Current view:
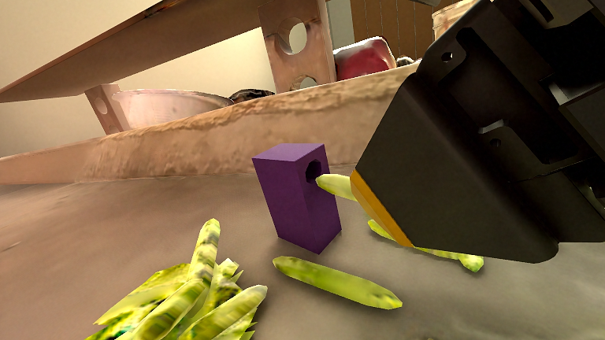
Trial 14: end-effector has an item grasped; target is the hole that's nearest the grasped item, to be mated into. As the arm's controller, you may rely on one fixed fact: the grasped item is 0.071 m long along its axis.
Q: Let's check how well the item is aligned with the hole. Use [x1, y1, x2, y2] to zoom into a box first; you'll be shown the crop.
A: [290, 130, 390, 230]
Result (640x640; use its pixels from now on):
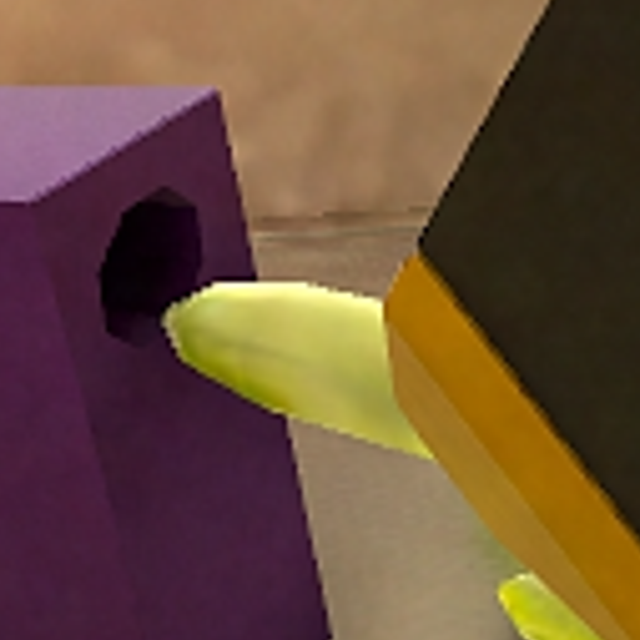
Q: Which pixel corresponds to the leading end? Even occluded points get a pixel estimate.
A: (169, 315)
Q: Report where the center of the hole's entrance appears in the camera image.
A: (153, 267)
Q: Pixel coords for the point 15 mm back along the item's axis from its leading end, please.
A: (292, 348)
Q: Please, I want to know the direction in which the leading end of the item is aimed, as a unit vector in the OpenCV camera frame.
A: [-0.76, -0.19, 0.62]
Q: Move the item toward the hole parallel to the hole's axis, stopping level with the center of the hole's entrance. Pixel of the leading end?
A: (162, 314)
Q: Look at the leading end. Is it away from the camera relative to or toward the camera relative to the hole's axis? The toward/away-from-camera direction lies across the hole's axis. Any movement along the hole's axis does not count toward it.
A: away
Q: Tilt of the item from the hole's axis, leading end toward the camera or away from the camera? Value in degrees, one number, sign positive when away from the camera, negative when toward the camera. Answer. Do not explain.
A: -4
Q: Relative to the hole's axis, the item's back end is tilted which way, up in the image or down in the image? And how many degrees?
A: down, 5 degrees
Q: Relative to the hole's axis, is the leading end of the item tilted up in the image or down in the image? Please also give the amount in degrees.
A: up, 5 degrees
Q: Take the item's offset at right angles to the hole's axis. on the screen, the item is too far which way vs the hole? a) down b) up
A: a
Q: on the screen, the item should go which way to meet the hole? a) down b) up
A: b
